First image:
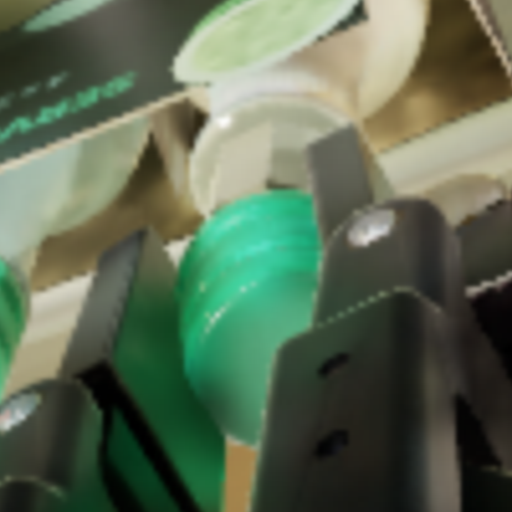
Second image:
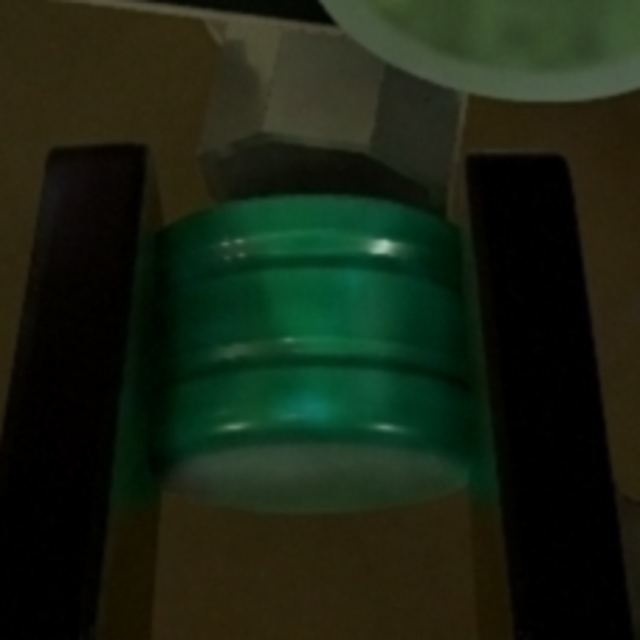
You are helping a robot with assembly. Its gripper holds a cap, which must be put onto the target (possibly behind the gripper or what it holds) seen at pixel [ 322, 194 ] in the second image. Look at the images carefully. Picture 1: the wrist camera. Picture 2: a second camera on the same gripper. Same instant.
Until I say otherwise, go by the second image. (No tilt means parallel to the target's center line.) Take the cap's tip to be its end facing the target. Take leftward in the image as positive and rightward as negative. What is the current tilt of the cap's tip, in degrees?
10°
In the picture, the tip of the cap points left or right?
left
